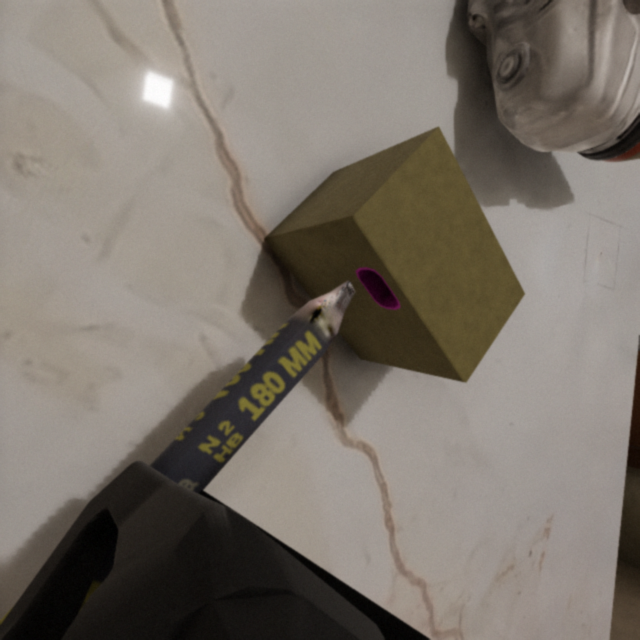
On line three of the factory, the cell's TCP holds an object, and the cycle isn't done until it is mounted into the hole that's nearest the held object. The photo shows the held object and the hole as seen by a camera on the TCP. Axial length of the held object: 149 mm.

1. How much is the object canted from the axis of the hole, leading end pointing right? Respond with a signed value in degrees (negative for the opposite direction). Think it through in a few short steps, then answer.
Leading end at [351, 286]
50 mm back along its center line: [223, 426]
If it were straight, that would be at [226, 428]
The difference has a component of 4.4 px left
At about 4.18 px/mm, that's 4.4 / 4.18 = 1.1 mm
Its back end leans asin(1.1 / 50) = 1° that way, so its leading end points right
Answer: 1
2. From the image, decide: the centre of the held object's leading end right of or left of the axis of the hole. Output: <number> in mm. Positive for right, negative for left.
-6.5
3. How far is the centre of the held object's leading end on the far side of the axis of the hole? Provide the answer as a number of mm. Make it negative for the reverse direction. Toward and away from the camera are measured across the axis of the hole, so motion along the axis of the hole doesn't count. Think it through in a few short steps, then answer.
Leading end at [351, 286], hole at [377, 289]
Gap along the axis ≈ 11.4 mm
Pushed straight in, it lands at [375, 259]
Its miss has a component of 20.6 px toward the camera
Scale that way ≈ 1.66 px/mm
Offset = 20.6 / 1.66 = 12.4 mm
Answer: -12.4
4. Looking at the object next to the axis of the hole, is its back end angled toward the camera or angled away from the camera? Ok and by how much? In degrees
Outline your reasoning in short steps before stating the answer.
If it were straight, the object would be seen about 64° from end-on
It's seen about 65° from end-on
Its back end leans 65 - 64 = 1° away from the camera, so its leading end points toward the camera
Answer: 1 deg away
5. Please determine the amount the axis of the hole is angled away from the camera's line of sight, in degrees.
62
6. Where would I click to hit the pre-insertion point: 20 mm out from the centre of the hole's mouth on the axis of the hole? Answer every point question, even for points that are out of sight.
[339, 334]
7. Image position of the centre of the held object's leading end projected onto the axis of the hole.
[356, 314]
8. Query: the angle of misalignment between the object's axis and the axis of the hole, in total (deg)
2
